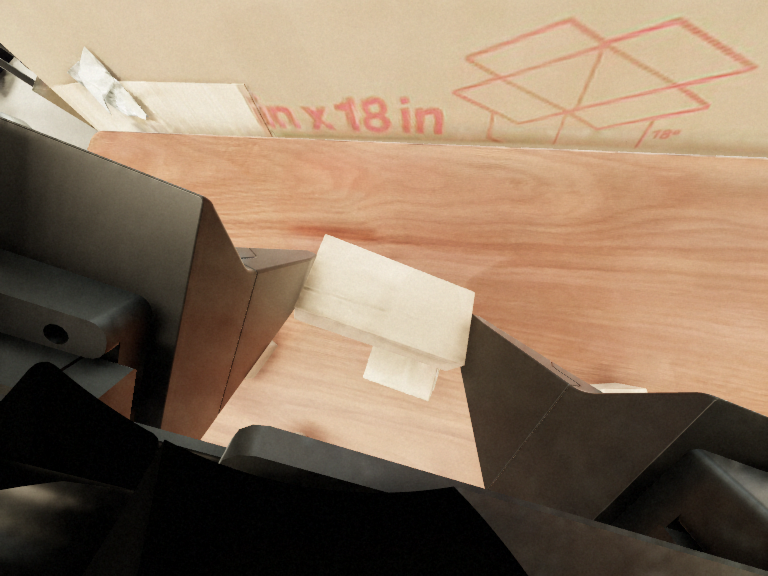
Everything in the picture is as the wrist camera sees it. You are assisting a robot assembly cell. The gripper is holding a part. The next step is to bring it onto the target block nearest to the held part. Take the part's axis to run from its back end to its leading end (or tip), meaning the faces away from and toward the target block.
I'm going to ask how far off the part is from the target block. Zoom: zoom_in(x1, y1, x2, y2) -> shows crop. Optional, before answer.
zoom_in(220, 200, 510, 490)
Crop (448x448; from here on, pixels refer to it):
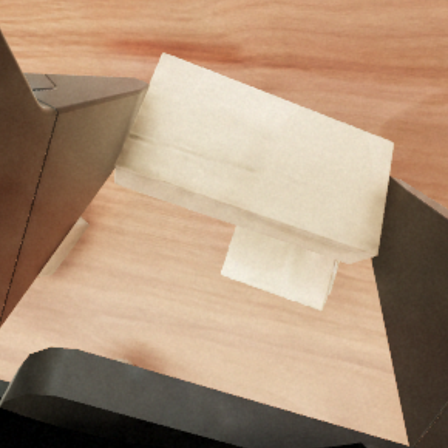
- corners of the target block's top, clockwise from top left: (248, 174), (352, 203), (323, 312), (218, 276)
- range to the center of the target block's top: 13.5 cm
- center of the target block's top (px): (284, 240)
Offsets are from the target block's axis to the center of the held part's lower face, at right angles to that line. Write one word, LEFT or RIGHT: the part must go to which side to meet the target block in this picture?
RIGHT
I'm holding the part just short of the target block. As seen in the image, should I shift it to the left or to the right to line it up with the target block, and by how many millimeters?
To the right, 5.7 mm
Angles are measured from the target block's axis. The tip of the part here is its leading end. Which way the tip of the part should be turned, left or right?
It should be turned to the right.
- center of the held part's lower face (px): (251, 171)
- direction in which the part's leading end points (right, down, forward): [-0.28, 0.36, 0.89]
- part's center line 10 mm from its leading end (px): (263, 158)
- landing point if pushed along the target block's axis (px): (264, 177)
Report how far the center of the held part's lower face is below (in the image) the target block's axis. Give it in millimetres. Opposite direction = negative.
-17.6
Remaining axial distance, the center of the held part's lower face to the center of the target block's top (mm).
Hard to tell when looking along the axis: about 13 to 27 mm. A side view would settle it.
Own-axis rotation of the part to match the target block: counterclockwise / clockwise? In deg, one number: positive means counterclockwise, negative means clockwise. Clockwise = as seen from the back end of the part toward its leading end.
-1
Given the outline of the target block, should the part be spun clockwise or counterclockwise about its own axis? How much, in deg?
clockwise, 1°
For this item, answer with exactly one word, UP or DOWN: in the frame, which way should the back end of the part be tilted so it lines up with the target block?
DOWN
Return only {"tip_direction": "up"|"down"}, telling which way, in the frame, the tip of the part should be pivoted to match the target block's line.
{"tip_direction": "up"}
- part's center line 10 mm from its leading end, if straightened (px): (242, 166)
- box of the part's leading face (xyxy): [113, 80, 367, 264]
